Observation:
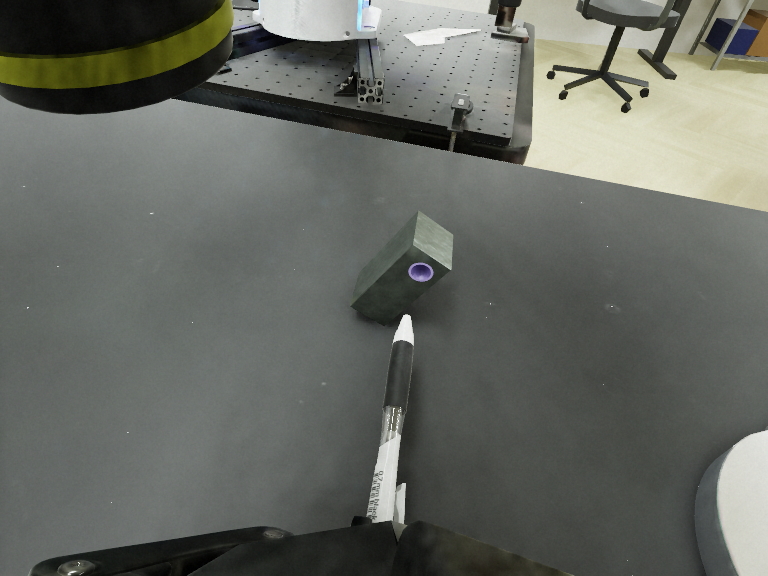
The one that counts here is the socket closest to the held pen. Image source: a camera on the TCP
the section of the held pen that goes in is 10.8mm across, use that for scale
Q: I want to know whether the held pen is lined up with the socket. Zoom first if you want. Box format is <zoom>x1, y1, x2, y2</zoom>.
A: <zoom>320, 260, 470, 410</zoom>
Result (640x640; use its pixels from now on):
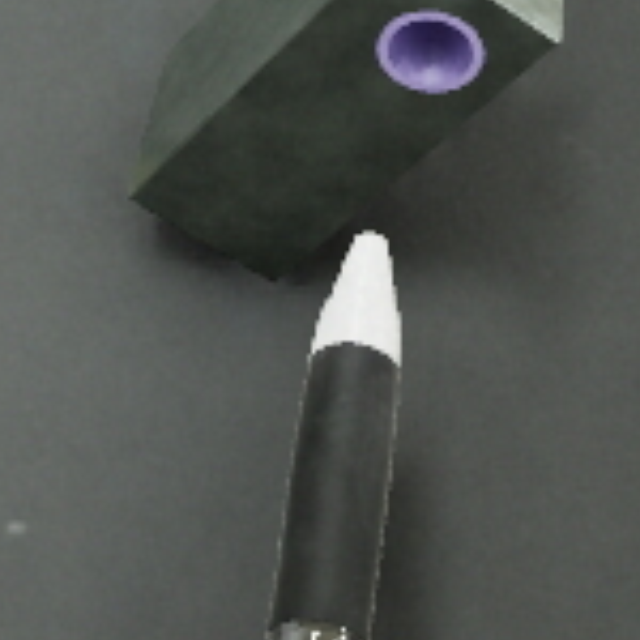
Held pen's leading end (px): [370, 241]
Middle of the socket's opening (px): [430, 52]
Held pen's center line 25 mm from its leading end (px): [347, 414]
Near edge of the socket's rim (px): [435, 20]
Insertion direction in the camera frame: [0.15, -0.68, 0.72]
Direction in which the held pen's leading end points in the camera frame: [0.14, -0.74, 0.66]
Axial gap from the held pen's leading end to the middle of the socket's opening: 33 mm
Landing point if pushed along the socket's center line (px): [397, 63]
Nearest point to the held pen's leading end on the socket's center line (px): [406, 231]
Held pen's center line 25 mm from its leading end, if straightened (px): [346, 402]
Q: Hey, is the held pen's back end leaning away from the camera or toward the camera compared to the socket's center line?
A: Away
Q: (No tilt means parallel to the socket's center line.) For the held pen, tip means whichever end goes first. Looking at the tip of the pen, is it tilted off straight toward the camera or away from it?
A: Toward
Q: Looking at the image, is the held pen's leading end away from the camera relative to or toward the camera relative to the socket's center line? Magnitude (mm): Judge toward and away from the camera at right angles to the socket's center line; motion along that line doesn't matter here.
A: 3 mm away
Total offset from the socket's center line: 5 mm
